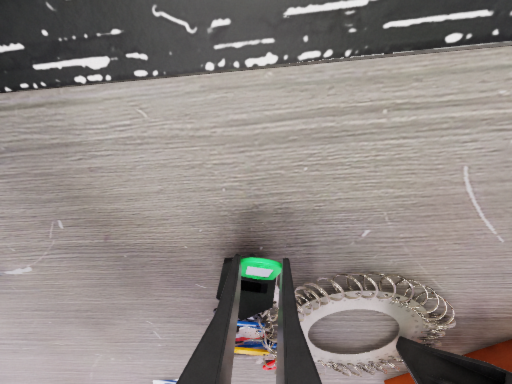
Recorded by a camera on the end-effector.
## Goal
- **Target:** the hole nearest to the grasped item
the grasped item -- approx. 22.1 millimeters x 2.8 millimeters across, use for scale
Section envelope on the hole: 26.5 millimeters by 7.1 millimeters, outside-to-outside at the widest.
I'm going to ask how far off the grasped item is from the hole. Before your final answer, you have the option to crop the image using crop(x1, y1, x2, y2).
crop(200, 220, 300, 320)
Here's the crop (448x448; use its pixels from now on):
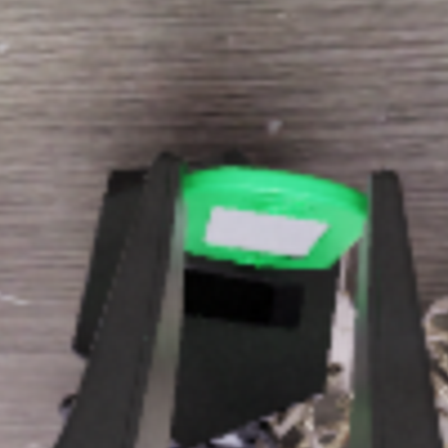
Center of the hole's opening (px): (212,293)
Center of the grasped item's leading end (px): (249,255)
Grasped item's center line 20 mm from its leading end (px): (261,231)
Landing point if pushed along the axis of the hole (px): (246,255)
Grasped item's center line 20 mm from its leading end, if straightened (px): (268,250)
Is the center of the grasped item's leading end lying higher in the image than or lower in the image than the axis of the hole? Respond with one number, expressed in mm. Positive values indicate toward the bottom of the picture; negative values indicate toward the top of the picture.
-5.2
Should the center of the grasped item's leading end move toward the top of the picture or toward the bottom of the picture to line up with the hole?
Down
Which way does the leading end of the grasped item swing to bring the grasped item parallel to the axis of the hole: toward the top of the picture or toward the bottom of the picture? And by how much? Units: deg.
7 degrees up
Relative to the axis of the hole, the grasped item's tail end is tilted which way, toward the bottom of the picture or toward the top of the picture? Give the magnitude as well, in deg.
7 degrees up
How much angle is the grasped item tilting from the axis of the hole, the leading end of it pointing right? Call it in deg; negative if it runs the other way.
3
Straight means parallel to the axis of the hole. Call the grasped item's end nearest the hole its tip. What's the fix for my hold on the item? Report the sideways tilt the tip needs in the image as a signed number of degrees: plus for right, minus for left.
-3°
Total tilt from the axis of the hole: 7 degrees
